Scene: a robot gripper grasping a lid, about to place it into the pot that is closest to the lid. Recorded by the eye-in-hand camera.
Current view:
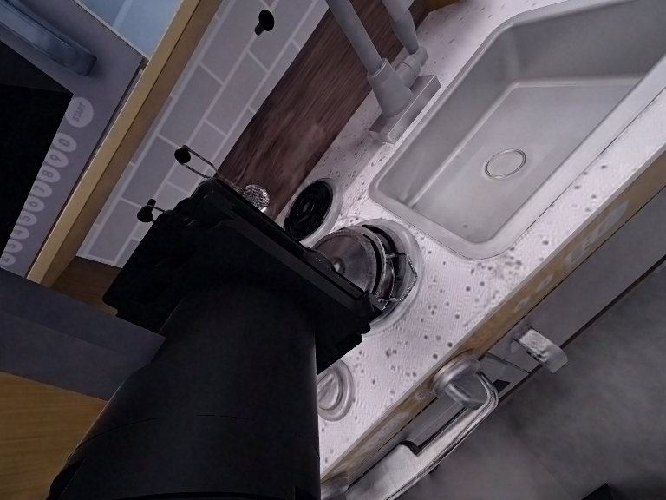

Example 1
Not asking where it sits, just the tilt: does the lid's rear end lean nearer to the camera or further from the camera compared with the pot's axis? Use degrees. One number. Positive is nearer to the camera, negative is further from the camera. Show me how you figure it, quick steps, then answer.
If it were straight, the lid would be seen about 47° from end-on
It's seen about 44° from end-on
Its rear end leans 47 - 44 = 3° nearer to the camera, so its leading end points further from the camera
Answer: 3
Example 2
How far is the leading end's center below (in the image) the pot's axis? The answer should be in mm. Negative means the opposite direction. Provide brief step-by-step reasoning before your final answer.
Leading end at (331, 276), pot at (337, 273)
Gap along the axis ≈ 6.4 mm
Pushed straight in, it lands at (335, 278)
Its miss has a component of 4.9 px toward the bottom of the picture
Scale that way ≈ 1.07 px/mm
Offset = 4.9 / 1.07 = 4.6 mm
Answer: 4.6
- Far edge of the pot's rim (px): (309, 260)
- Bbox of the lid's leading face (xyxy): [295, 230, 376, 329]
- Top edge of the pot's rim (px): (359, 227)
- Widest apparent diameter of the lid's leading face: 105 px
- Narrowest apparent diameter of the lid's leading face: 76 px
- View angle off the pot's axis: 46°
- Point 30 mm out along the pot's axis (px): (314, 261)
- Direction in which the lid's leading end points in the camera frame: [0.62, 0.38, 0.69]
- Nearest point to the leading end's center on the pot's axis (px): (332, 271)
